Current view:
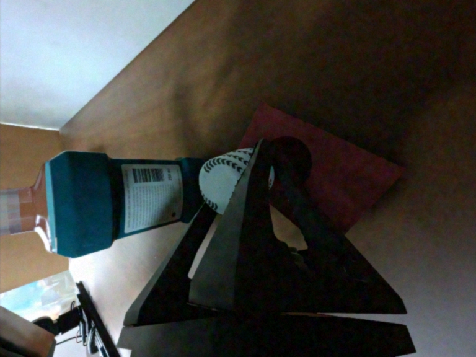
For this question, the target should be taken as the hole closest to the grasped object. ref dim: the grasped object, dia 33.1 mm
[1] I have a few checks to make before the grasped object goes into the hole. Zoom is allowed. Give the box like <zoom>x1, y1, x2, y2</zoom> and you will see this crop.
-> <zoom>180, 70, 340, 230</zoom>
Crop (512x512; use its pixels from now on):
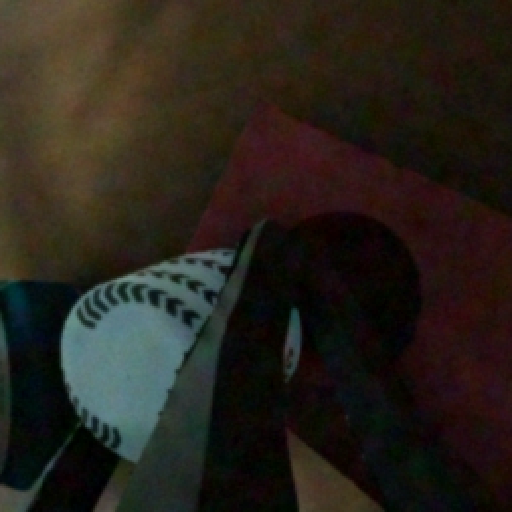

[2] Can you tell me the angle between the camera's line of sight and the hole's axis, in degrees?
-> 23

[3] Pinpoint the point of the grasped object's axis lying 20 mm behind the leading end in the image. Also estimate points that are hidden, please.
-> (175, 355)

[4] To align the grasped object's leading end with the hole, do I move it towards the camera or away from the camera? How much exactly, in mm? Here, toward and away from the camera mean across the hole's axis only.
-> 19 mm towards

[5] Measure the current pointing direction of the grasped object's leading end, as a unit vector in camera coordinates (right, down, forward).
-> [0.54, -0.27, 0.80]

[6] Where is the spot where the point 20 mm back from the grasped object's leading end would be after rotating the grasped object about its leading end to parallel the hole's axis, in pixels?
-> (167, 330)

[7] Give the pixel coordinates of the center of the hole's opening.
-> (329, 300)

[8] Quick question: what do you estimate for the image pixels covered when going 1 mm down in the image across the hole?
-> 5.1

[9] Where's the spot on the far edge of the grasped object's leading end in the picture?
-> (166, 328)

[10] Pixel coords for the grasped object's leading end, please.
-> (229, 327)

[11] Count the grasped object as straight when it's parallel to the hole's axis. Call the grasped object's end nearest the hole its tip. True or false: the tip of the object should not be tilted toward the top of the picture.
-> True

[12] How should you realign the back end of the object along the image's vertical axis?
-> Tilt it up

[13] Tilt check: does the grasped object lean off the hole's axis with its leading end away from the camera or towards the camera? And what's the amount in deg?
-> 4° away

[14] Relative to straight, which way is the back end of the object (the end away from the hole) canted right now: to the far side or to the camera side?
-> Camera side

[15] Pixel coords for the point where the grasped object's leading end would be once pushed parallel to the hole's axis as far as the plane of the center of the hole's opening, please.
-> (246, 326)

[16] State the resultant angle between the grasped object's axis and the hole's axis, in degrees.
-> 13
